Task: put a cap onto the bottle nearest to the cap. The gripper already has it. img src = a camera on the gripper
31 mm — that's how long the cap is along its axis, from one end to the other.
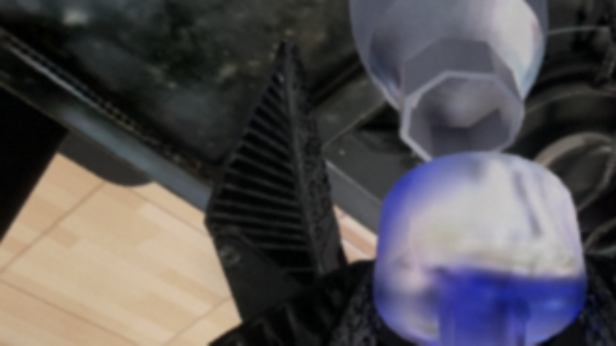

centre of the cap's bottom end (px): (477, 216)
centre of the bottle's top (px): (461, 121)
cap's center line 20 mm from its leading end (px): (481, 337)
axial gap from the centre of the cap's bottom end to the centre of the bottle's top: 29.6 mm
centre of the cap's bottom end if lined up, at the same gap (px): (481, 233)
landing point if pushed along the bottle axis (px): (457, 105)

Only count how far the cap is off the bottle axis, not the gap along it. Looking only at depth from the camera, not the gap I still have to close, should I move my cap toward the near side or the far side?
Toward the far side.

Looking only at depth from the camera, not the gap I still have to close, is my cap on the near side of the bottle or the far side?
It's on the near side.

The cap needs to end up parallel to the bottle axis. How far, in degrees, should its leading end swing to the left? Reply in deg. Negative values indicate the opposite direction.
6.3

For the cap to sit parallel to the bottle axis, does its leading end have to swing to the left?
yes

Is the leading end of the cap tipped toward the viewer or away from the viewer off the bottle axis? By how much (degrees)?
toward, 5.2°

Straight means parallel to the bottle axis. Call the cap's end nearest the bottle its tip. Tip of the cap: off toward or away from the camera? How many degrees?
Toward, 5.2°
